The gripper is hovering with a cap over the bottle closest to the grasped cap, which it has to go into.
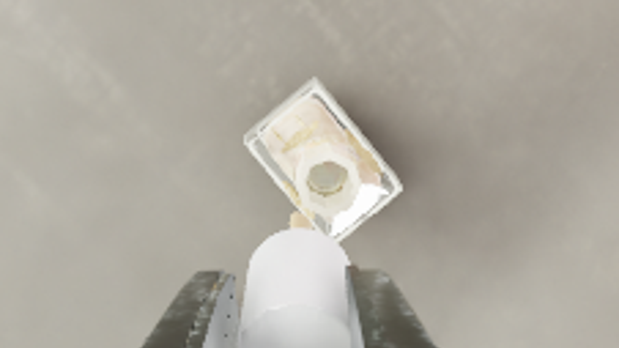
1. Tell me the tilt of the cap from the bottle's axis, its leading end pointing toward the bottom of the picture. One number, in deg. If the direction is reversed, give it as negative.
-9.2
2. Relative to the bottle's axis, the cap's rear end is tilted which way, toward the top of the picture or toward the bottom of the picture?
Down
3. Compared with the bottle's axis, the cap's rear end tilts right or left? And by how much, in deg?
0.8° left
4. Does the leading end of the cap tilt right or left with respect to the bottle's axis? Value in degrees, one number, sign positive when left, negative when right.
-0.8
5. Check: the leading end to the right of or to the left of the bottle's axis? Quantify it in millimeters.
4.5 mm left
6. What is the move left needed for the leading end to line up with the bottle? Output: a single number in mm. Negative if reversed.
-4.5
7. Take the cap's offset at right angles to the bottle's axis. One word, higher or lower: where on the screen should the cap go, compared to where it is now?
higher
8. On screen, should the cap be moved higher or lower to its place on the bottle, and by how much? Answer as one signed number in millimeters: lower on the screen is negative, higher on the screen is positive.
+5.7 mm
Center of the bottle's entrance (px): (328, 184)
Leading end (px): (301, 218)
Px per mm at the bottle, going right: 5.9
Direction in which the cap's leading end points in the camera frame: [-0.01, -0.31, 0.95]
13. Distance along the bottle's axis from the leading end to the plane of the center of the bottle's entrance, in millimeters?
Can't tell exactly from nearly end-on: probably 0 to 13 mm. A side view would settle it.
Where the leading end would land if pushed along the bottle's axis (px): (301, 218)
